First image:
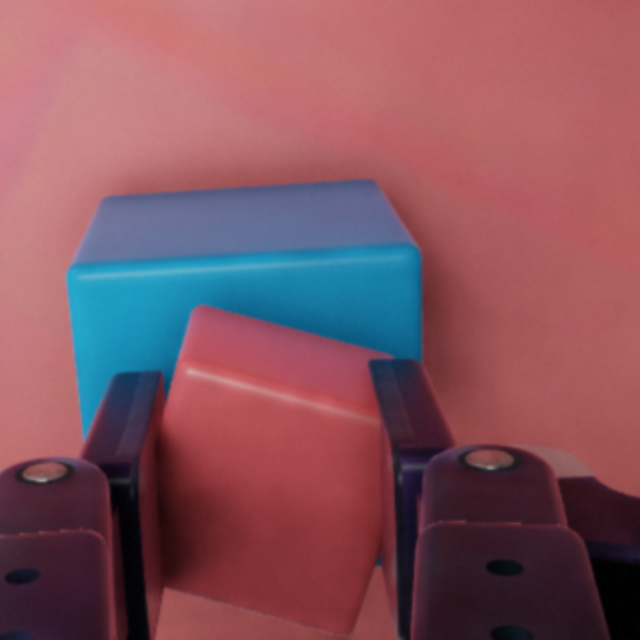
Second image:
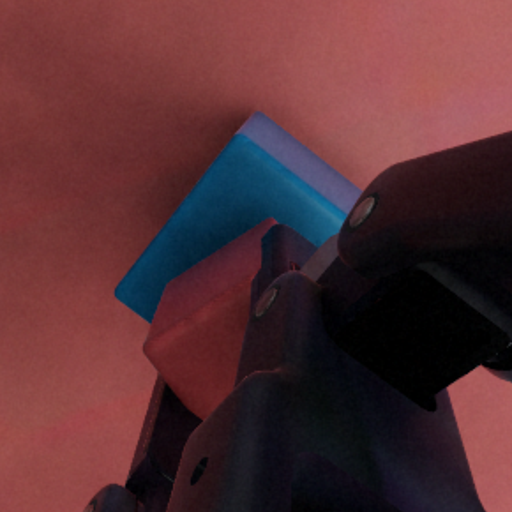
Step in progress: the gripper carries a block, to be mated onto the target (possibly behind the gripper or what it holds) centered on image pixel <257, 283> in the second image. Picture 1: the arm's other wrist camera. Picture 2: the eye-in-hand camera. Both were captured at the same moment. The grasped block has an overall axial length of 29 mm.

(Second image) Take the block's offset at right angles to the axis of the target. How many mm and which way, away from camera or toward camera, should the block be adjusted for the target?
3 mm toward the camera.
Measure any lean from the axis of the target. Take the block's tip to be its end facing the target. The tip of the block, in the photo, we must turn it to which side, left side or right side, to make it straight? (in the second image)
right
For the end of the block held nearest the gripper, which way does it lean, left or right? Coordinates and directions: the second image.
right
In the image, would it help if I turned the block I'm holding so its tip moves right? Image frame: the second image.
Yes
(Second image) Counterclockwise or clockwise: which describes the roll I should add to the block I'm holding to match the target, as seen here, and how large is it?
Counterclockwise, 18°.
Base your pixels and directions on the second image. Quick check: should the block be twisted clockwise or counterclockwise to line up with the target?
counterclockwise
